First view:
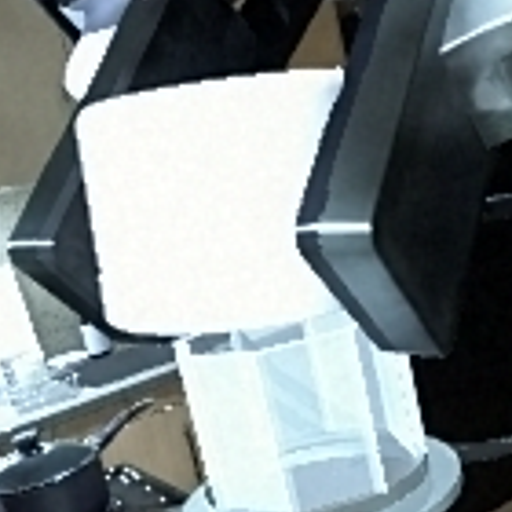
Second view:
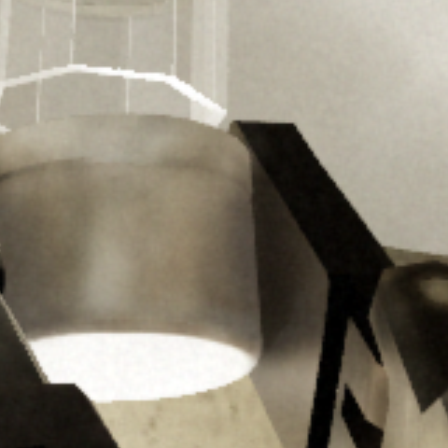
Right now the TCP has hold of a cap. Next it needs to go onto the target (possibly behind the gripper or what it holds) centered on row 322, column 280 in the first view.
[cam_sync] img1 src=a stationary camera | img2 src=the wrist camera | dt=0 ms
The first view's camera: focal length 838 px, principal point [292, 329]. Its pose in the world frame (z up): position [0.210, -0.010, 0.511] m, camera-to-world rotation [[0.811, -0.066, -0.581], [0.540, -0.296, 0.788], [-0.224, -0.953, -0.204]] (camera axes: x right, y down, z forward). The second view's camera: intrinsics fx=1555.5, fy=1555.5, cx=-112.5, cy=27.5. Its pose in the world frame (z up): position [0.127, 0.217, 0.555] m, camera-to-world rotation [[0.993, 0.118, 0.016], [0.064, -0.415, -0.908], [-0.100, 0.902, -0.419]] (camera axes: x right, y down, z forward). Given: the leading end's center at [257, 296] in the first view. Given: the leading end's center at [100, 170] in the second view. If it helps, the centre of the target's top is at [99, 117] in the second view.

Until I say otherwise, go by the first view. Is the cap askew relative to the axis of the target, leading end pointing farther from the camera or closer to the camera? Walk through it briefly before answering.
If it were straight, the cap would be seen about 81° from end-on
It's seen about 79° from end-on
Its rear end leans 81 - 79 = 2° closer to the camera, so its leading end points farther from the camera
=> Farther

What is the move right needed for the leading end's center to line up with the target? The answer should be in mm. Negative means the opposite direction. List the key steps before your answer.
Leading end at [257, 296], target at [280, 322]
Gap along the axis ≈ 4.2 mm
Pushed straight on, it lands at [266, 334]
Its miss has a component of 16.8 px left
Scale that way ≈ 9.01 px/mm
Offset = 16.8 / 9.01 = 1.9 mm
=> 1.9

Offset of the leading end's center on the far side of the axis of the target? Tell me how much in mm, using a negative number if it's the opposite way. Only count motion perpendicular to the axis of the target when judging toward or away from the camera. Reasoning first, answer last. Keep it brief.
The first view: leading end at [257, 296], target at [280, 322]
The second view: leading end at [100, 170], target at [99, 117]
Let g be the gap along the axis, d the offset away from the first view's camera, and s the offset to the right in the first view
s ≈ -1.9 mm
In the first view it looks 3.3 mm out along the axis: 0.98 g + 0.19 d = 3.3
In the second view it looks 5.7 mm out along the axis: 0.93 g - 0.33 d - 0.18 s = 5.7
Solving: g = 4.2 mm, d = -4.4 mm
=> -4.4

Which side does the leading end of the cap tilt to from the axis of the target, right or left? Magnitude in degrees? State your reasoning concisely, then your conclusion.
Leading end at [257, 296]
20 mm back along its center line: [231, 105]
If it were straight, that would be at [211, 109]
The difference has a component of 19.6 px right
At about 9.78 px/mm, that's 19.6 / 9.78 = 2.0 mm
Its rear end leans asin(2.0 / 20) = 6° that way, so its leading end points left
=> Left, 6°
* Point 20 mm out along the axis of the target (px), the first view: [239, 146]
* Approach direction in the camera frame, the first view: [0.22, 0.95, 0.20]
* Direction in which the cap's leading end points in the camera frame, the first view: [0.12, 0.97, 0.23]
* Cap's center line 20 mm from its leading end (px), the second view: [111, 354]
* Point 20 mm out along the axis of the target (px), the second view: [90, 301]
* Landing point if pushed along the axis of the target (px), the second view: [101, 133]

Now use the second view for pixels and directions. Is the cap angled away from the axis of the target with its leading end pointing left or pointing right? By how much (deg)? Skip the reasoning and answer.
Left, 6°
